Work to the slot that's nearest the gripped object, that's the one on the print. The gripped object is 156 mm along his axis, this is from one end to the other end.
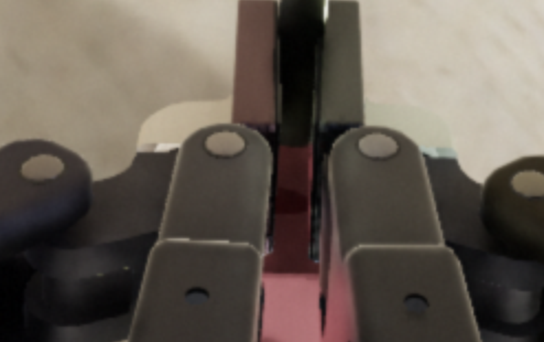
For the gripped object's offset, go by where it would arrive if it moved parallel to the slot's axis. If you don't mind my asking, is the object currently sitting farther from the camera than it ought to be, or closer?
farther
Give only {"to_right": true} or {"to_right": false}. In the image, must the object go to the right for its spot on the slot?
{"to_right": false}
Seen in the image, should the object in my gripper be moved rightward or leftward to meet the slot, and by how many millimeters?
Leftward, 2 mm
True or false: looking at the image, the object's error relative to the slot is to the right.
True
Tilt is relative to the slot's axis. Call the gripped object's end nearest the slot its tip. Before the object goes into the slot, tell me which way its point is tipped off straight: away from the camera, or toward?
Toward
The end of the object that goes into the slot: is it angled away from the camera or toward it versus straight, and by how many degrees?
Toward the camera, 6°
